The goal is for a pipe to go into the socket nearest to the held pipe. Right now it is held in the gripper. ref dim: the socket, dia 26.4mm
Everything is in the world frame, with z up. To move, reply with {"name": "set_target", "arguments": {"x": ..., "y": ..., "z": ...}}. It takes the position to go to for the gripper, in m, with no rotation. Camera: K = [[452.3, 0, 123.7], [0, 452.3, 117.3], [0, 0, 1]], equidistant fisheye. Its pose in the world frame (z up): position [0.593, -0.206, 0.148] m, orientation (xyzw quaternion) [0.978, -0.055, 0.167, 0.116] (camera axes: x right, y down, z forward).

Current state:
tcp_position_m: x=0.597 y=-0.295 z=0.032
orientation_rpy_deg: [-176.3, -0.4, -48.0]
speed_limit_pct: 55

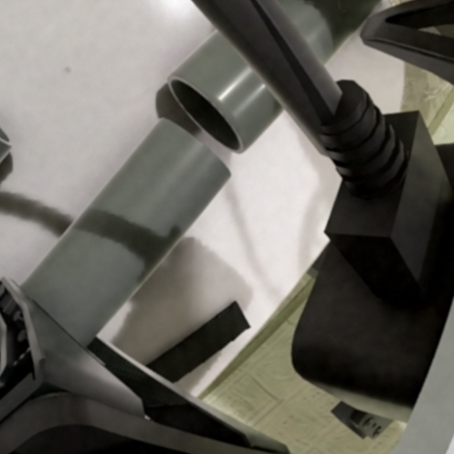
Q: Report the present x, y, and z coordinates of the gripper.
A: x=0.597 y=-0.295 z=0.032
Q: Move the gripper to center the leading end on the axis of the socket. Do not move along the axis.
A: {"name": "set_target", "arguments": {"x": 0.595, "y": -0.292, "z": 0.028}}
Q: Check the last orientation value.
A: [-176.3, -0.4, -48.0]
